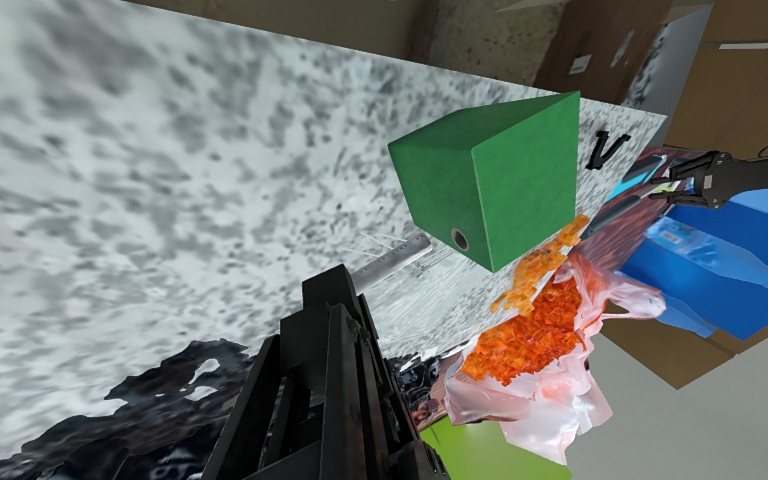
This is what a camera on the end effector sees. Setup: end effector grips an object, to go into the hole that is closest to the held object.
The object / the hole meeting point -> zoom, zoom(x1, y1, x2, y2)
zoom(320, 140, 490, 310)
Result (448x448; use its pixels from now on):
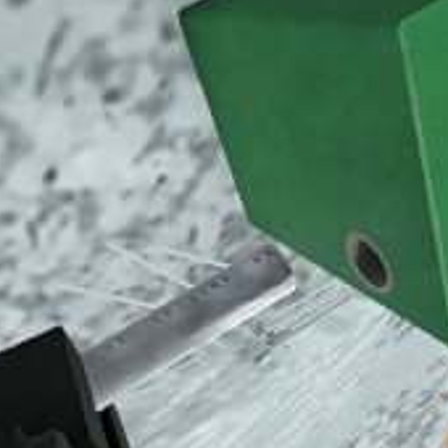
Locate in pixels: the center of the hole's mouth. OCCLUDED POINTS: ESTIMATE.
(368, 263)
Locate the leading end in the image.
(279, 266)
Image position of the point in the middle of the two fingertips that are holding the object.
(36, 381)
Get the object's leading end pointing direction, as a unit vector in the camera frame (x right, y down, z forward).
[0.85, -0.49, 0.19]
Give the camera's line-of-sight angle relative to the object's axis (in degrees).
70.8
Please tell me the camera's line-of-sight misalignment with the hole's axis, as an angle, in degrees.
64.7
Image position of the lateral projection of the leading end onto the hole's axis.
(291, 310)
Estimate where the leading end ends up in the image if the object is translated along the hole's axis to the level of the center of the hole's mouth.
(360, 218)
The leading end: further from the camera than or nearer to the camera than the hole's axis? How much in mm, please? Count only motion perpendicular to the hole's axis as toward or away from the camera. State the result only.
6 mm nearer
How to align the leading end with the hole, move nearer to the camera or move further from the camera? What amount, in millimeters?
6 mm further
